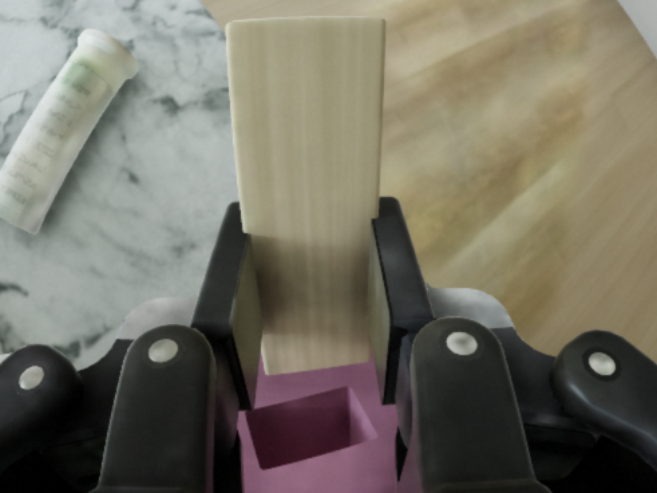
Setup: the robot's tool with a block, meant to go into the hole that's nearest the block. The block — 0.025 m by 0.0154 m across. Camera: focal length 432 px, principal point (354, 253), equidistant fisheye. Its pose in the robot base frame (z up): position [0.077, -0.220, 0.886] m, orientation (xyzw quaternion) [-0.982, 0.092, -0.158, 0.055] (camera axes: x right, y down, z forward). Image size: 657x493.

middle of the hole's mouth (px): (308, 425)
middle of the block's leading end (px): (314, 348)
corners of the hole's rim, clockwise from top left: (244, 411), (349, 385), (379, 437), (260, 470)
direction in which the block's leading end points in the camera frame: [-0.02, 0.85, 0.53]
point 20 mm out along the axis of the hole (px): (303, 366)
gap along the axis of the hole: 14 mm
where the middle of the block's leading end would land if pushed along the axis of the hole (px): (316, 388)

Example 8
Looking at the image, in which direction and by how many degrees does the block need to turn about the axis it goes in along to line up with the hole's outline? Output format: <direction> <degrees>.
counterclockwise 9.2

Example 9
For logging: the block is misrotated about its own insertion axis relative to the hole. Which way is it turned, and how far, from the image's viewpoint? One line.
clockwise 9.2 degrees

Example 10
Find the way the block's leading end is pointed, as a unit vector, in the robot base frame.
[0.02, -0.78, -0.62]

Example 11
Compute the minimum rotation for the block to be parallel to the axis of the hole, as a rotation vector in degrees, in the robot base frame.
[-4, 1, -1]

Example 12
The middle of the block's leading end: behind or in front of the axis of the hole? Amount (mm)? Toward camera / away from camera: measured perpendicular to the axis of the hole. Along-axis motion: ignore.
13 mm behind

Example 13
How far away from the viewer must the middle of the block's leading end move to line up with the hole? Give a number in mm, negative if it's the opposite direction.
-13

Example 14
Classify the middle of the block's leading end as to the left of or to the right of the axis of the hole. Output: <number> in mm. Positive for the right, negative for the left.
+3

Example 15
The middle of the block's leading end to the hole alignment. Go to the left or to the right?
left

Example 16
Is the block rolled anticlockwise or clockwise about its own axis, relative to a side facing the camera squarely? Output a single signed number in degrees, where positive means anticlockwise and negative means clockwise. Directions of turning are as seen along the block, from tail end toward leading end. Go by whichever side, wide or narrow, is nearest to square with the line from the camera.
+6.1

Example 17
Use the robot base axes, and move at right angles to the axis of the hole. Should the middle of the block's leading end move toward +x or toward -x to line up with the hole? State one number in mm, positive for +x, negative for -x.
-6

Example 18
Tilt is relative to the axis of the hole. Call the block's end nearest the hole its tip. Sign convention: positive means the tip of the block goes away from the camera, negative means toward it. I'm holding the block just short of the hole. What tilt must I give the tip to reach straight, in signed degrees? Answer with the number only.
-3.9

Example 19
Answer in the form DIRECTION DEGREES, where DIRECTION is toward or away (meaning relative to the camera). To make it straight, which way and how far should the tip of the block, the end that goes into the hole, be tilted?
toward 3.9
